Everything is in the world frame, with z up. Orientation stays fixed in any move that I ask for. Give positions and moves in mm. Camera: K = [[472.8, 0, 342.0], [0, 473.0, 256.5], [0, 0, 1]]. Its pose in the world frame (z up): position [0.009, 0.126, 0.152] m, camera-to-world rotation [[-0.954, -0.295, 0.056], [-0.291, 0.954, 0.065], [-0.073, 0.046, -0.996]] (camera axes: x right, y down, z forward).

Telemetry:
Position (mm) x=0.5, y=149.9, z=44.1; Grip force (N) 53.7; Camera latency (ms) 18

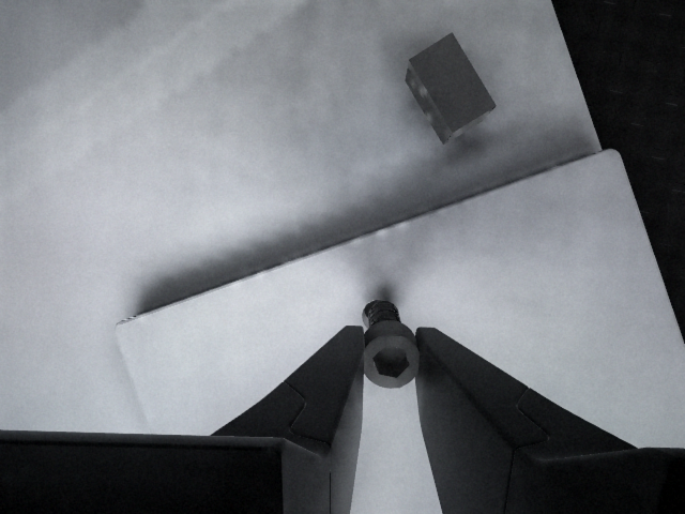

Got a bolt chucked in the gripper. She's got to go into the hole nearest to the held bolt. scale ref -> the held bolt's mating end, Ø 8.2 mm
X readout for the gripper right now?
0.5 mm

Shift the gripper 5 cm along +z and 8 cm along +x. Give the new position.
x=80.5, y=149.9, z=94.1

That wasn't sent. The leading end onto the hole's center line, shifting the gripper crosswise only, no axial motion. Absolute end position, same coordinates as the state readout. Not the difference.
x=1.4, y=151.4, z=44.1
